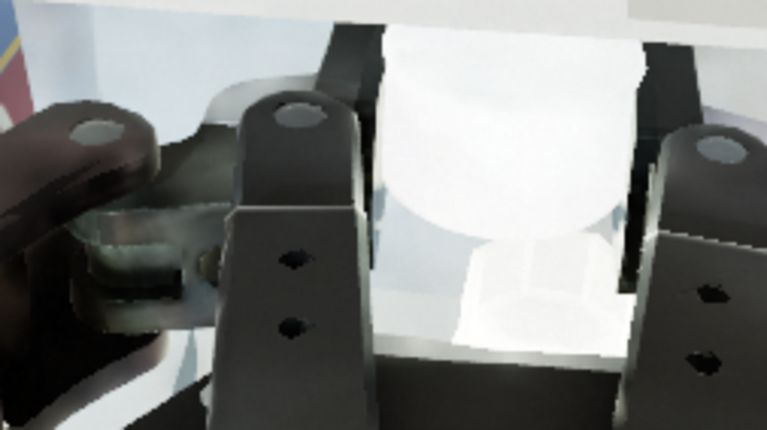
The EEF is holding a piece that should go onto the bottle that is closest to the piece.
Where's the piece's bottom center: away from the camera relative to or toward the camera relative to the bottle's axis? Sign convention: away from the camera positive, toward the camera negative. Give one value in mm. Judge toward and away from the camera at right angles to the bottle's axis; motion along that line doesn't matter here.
-3.1

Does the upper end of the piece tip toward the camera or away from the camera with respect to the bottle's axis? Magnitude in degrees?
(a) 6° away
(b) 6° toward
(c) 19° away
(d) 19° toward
a

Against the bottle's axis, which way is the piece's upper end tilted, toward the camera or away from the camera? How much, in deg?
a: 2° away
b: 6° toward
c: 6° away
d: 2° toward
c

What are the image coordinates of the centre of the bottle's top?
(554, 288)

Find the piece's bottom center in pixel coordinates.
(502, 162)

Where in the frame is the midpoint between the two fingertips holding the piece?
(511, 53)

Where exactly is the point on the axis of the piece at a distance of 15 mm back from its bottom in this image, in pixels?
(513, 55)

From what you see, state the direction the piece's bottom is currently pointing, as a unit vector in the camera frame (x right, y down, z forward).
[-0.07, 0.81, 0.59]

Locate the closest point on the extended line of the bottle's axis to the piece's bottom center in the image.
(574, 154)

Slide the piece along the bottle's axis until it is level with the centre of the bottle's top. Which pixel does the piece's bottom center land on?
(488, 297)

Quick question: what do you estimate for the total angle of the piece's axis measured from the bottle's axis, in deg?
6°
